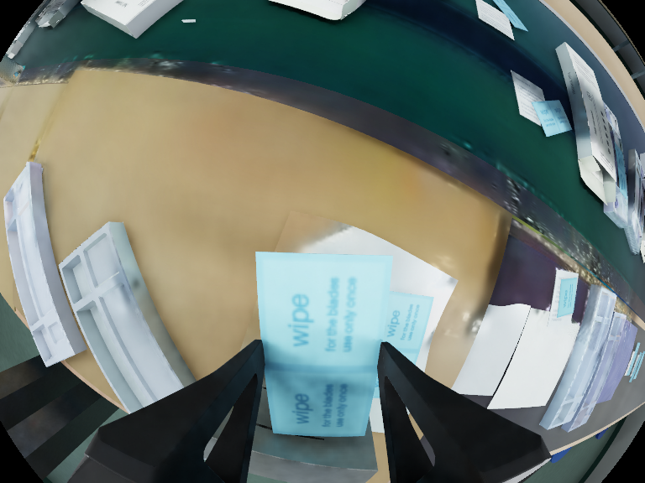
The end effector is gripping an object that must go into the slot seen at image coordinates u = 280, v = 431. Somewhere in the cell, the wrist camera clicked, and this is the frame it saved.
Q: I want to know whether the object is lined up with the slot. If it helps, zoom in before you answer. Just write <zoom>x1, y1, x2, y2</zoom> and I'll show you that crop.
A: <zoom>130, 103, 510, 483</zoom>
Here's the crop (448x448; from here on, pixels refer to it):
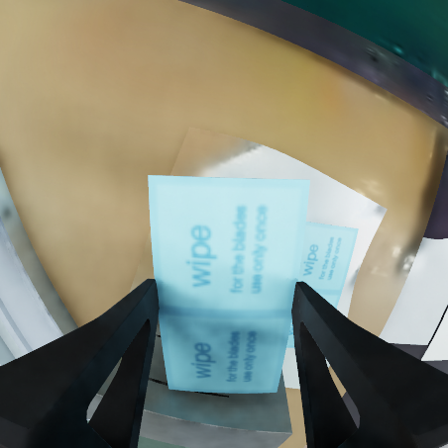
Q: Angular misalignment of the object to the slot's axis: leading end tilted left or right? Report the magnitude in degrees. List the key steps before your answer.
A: Leading end at x=222, y=392
50 mm back along its center line: x=224, y=318
If it were straight, that would be at x=260, y=323
The difference has a component of 34.9 px left
At about 2.61 px/mm, that's 34.9 / 2.61 = 13.4 mm
Its tail end leans asin(13.4 / 50) = 16° that way, so its leading end points right
Answer: 16° right
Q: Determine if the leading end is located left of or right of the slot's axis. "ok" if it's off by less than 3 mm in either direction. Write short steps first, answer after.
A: Leading end at x=222, y=392, slot at x=177, y=386
Gap along the axis ≈ 7.5 mm
Pushed straight in, it lands at x=218, y=400
Its miss has a component of 42.3 px right
Scale that way ≈ 2.05 px/mm
Offset = 42.3 / 2.05 = 20.6 mm
Answer: Right
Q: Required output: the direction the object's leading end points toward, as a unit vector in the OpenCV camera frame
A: [-0.03, 0.98, 0.19]
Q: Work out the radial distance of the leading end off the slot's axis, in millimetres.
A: 20.8
